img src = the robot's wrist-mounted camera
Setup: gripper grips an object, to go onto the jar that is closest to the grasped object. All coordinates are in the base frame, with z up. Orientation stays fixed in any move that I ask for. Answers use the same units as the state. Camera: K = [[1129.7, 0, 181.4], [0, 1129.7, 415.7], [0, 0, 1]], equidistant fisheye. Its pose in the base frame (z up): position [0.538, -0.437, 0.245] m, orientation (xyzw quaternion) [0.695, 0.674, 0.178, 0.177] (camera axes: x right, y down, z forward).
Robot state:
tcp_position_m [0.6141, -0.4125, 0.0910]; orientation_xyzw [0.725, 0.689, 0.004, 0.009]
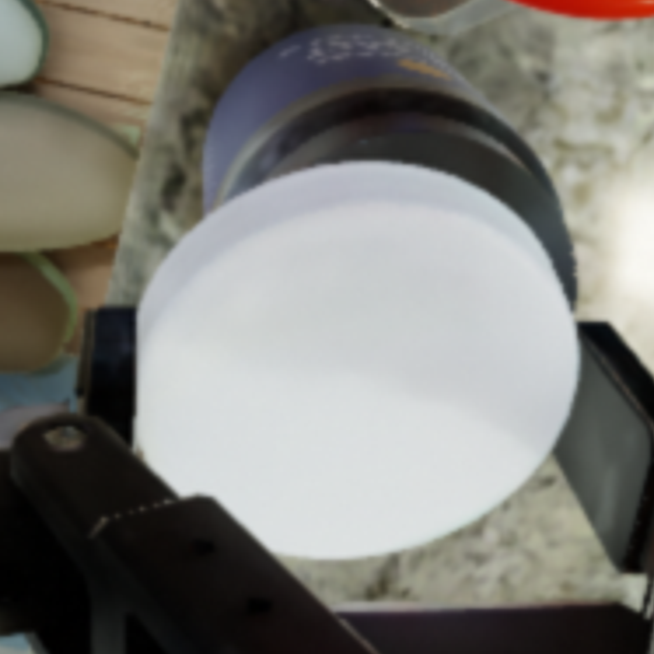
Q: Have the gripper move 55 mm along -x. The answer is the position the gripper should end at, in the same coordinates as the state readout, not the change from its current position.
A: [0.5591, -0.4125, 0.0910]
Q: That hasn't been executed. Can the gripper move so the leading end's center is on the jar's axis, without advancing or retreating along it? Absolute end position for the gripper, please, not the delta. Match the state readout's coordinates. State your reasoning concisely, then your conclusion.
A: Now at [0.6141, -0.4125, 0.0910]
Move by [-0.0015, 0.0116, 0.0000]
x: 0.6141 - 0.0015 = 0.6126
y: -0.4125 + 0.0116 = -0.4009
z: 0.0910 + 0.0000 = 0.0910
Final answer: [0.6126, -0.4009, 0.0910]
